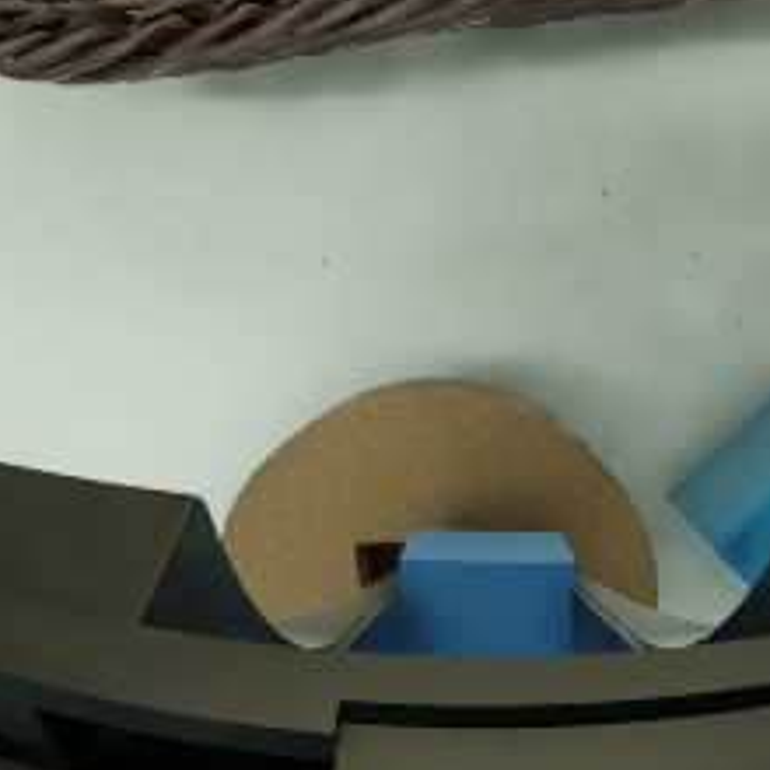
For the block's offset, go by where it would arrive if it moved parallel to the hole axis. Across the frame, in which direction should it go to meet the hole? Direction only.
left
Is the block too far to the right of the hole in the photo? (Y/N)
Y
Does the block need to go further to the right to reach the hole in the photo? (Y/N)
N
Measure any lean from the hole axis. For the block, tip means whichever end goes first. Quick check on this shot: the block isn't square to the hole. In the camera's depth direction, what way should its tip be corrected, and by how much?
Toward the camera, 4.8°
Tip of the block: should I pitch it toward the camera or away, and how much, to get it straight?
Toward, 4.8°
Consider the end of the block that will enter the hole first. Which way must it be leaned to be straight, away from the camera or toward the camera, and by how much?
Toward the camera, 4.8°
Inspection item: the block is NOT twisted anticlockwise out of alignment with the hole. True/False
True
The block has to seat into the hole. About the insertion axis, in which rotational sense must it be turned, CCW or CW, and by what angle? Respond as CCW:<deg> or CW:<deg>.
CCW:6.8
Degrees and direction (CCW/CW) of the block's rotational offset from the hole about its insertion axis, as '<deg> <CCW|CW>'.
6.8 CW
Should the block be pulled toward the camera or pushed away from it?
pushed
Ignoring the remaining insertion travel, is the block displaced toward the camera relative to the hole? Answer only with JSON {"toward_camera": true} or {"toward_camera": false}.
{"toward_camera": true}
